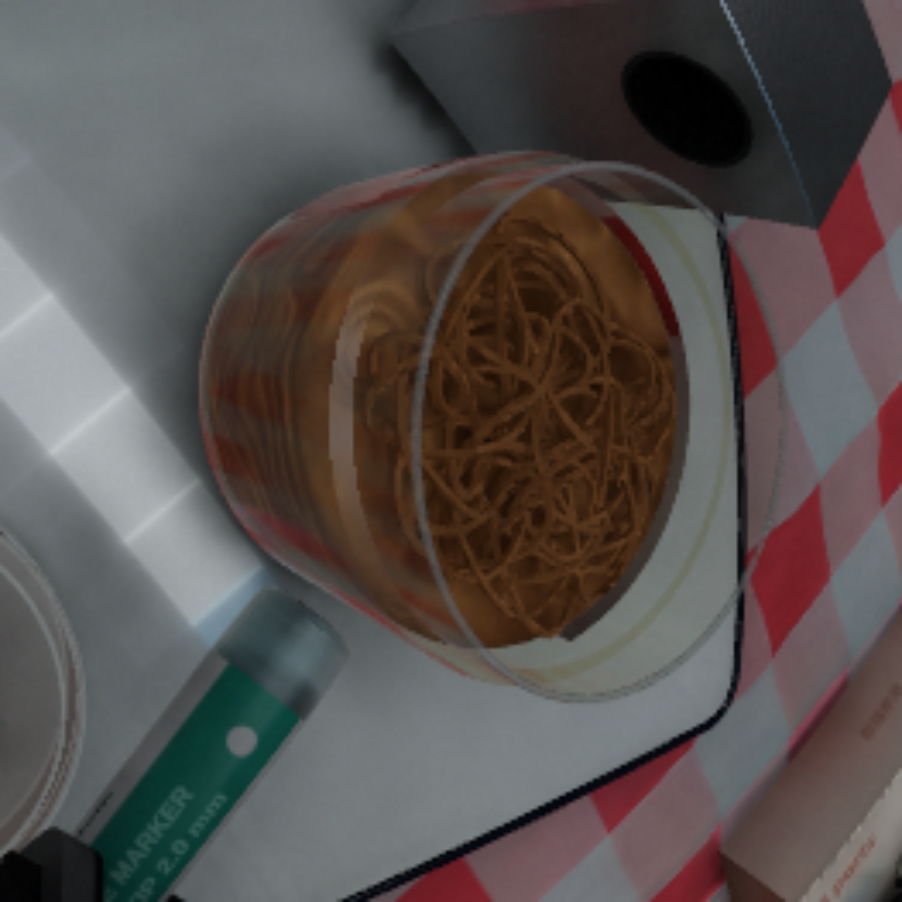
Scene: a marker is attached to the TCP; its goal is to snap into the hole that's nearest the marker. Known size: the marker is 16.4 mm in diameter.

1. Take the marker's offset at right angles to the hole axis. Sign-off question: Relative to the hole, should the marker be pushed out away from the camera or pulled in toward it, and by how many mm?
In toward the camera, 9.8 mm

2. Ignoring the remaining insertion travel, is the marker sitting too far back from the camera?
Yes.

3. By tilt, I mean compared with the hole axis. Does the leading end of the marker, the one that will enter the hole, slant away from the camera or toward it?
away

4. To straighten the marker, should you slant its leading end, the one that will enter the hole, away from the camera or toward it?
toward

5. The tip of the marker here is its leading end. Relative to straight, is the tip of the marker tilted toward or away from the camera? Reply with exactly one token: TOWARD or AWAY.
AWAY
